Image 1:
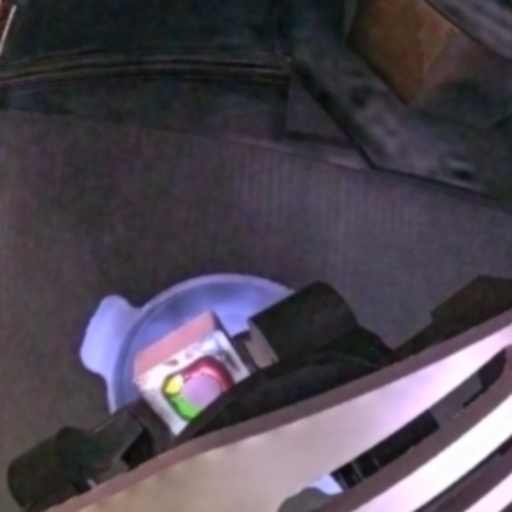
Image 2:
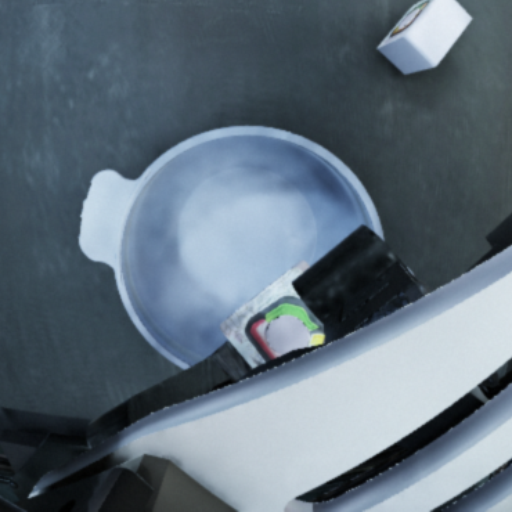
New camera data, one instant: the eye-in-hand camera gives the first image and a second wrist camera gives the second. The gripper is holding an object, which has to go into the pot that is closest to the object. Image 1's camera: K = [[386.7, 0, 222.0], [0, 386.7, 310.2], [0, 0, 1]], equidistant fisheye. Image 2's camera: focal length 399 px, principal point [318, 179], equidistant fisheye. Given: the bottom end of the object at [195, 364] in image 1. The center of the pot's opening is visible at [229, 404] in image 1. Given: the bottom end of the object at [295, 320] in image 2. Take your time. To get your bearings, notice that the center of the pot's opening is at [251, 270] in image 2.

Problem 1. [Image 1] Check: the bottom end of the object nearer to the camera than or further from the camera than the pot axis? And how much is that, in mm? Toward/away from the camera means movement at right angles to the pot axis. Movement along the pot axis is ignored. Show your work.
Image 1: leading end at [195, 364], pot at [229, 404]
Image 2: leading end at [295, 320], pot at [251, 270]
Let g be the gap along the axis, d the offset away from image 1's camera, and s the offset to the right in image 1
s ≈ -20.5 mm
In image 1 it looks -14.0 mm out along the axis: 0.33 g + 0.93 d + 0.16 s = -14.0
In image 2 it looks 23.1 mm out along the axis: 0.35 g - 0.9 d - 0.26 s = 23.1
Solving: g = 11.0 mm, d = -15.4 mm
=> Nearer, 15.4 mm
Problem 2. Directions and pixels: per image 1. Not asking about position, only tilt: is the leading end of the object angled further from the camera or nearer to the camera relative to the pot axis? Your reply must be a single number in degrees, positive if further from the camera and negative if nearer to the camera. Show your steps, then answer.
Leading end at [195, 364]
20 mm back along its center line: [200, 388]
If it were straight, that would be at [187, 376]
The difference has a component of 7.7 px further from the camera
At about 2.47 px/mm, that's 7.7 / 2.47 = 3.1 mm
Its rear end leans asin(3.1 / 20) = 9° that way, so its leading end points nearer to the camera
=> -9
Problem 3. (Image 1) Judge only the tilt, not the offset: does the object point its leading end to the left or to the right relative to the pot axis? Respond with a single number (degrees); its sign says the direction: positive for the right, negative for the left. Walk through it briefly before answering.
Leading end at [195, 364]
20 mm back along its center line: [200, 388]
If it were straight, that would be at [187, 376]
The difference has a component of 16.0 px to the right
At about 2.61 px/mm, that's 16.0 / 2.61 = 6.1 mm
Its rear end leans asin(6.1 / 20) = 18° that way, so its leading end points to the left
=> -18
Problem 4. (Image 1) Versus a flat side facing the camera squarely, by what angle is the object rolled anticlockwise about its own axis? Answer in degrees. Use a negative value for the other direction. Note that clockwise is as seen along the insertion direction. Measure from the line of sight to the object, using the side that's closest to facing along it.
+21
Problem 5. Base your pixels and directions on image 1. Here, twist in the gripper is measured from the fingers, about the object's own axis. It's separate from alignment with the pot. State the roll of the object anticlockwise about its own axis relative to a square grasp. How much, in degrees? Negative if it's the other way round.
+1
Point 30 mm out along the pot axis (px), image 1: [224, 428]
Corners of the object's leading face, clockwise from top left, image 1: [133, 355], [211, 307], [253, 372], [180, 414]
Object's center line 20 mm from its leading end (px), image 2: [288, 334]
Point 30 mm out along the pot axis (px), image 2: [255, 300]
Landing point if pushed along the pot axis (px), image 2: [291, 308]
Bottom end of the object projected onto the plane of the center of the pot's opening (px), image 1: [198, 359]
